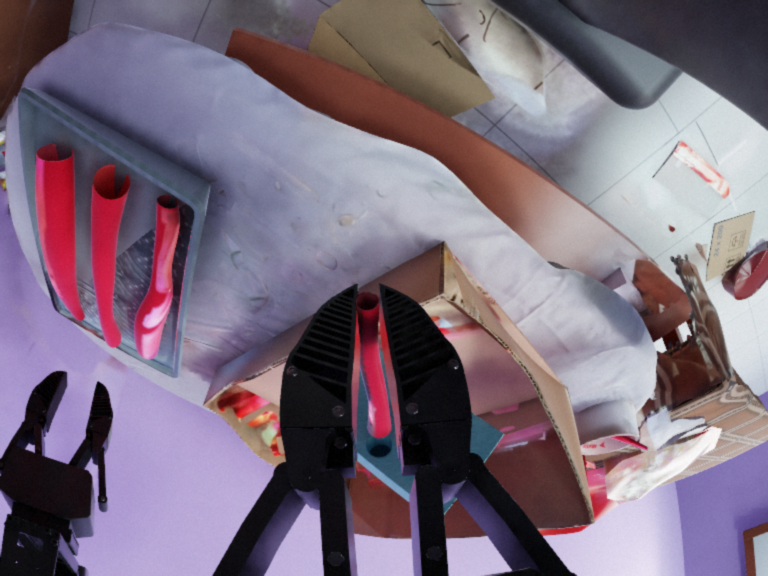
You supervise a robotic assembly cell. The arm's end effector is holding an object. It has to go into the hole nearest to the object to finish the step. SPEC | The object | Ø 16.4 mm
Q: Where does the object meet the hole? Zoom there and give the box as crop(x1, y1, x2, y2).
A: crop(330, 380, 430, 480)
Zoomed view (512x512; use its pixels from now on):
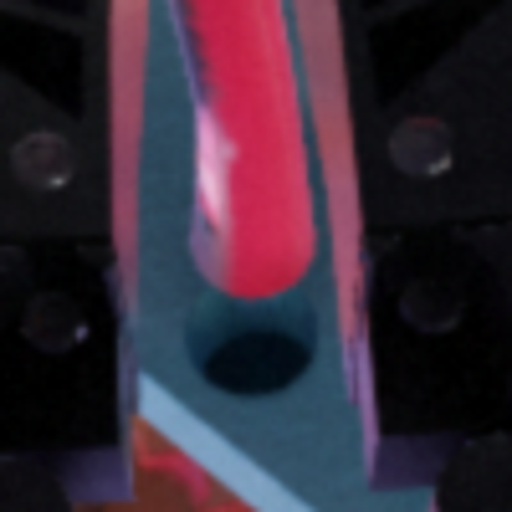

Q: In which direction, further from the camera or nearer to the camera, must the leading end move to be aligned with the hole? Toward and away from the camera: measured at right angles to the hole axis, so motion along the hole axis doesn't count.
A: Nearer

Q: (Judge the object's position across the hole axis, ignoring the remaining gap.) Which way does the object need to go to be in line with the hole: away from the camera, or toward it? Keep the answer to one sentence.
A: It needs to go toward the camera.

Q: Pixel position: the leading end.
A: [252, 241]

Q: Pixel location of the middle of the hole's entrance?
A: [251, 333]

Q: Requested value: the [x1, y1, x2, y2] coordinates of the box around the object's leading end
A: [191, 186, 314, 298]

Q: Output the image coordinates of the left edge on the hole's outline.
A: [184, 342]

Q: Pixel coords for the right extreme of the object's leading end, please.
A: [314, 232]

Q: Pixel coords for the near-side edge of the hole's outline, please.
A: [261, 396]

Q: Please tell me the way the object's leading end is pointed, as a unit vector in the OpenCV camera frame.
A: [0.03, 0.67, 0.74]

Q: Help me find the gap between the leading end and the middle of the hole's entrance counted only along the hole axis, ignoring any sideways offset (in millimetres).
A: 10.7

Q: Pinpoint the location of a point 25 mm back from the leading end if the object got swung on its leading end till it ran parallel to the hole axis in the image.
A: [242, 169]

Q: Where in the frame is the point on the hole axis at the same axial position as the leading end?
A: [247, 308]

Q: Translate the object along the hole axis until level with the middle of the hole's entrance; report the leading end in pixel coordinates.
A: [256, 268]
